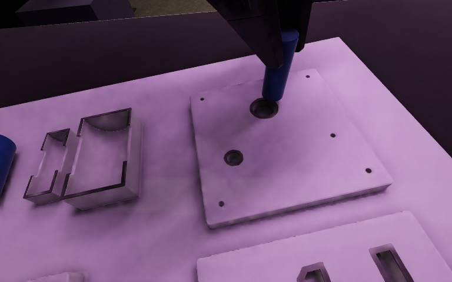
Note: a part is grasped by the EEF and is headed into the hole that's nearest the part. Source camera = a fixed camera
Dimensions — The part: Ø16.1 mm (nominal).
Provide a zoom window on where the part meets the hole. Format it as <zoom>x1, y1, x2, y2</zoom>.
<zoom>190, 10, 320, 140</zoom>
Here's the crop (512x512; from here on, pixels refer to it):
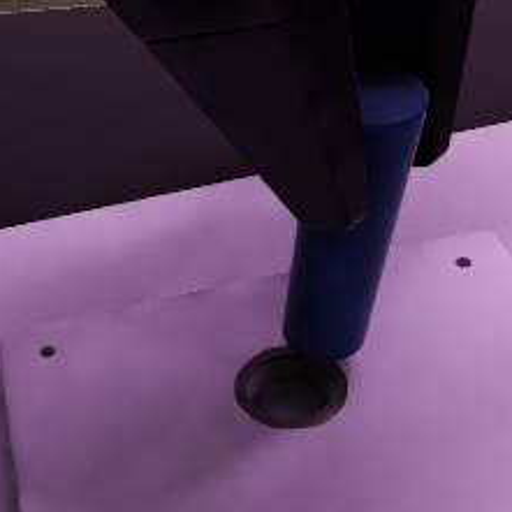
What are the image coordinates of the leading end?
(323,331)
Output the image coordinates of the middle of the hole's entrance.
(290,385)
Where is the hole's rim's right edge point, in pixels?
(335,388)
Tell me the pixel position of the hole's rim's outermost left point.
(245,384)
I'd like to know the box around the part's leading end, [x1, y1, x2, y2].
[281, 301, 365, 363]
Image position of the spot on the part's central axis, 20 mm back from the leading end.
(339,251)
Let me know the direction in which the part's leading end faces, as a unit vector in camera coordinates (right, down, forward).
[0.04, 0.51, 0.86]
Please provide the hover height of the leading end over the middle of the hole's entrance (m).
0.007
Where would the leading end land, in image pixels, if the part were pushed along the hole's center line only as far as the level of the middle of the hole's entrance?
(321,356)
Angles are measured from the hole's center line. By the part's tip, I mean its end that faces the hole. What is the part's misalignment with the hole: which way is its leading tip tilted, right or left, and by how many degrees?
Left, 4 degrees
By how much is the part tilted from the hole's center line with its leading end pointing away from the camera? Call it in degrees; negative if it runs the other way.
3
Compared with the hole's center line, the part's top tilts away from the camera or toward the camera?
toward
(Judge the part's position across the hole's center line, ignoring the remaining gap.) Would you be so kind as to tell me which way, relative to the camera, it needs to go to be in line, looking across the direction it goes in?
Toward the camera
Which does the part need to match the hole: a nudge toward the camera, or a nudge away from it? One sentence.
It needs a nudge toward the camera.
